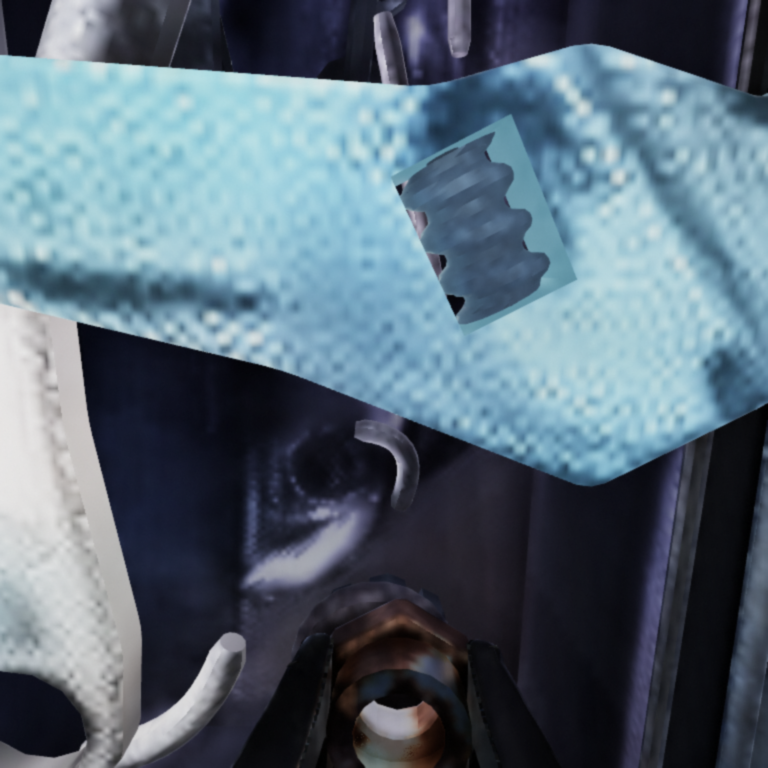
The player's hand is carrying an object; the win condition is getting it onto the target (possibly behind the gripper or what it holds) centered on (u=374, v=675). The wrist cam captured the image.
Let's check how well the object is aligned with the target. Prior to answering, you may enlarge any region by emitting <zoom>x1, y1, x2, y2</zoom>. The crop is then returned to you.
<zoom>200, 428, 540, 768</zoom>
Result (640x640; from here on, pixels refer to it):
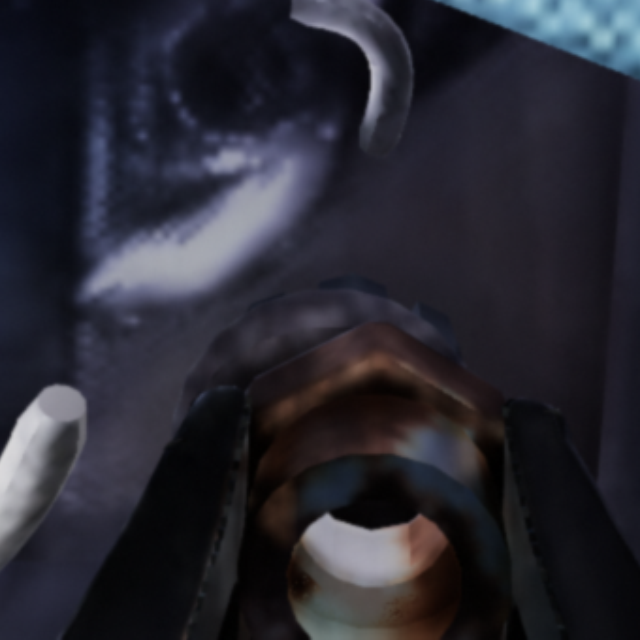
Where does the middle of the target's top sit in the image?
(327, 466)
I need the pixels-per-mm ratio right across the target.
10.1
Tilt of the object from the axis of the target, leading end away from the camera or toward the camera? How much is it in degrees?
7.0 degrees away
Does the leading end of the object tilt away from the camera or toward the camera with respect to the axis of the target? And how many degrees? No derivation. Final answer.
7.0 degrees away
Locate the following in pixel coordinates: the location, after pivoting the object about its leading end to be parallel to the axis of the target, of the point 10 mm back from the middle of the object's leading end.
(380, 541)
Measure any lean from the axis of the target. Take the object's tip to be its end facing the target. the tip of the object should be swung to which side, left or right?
left
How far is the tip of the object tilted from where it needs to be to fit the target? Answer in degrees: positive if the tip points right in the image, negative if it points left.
+2.8°
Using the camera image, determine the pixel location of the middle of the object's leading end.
(373, 454)
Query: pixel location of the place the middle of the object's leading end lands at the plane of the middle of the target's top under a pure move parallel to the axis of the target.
(372, 432)
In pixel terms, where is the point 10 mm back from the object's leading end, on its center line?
(374, 529)
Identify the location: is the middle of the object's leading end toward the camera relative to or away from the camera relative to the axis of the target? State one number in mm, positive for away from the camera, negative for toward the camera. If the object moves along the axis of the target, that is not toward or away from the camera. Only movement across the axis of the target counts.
-4
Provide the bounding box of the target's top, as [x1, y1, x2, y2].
[176, 332, 476, 590]
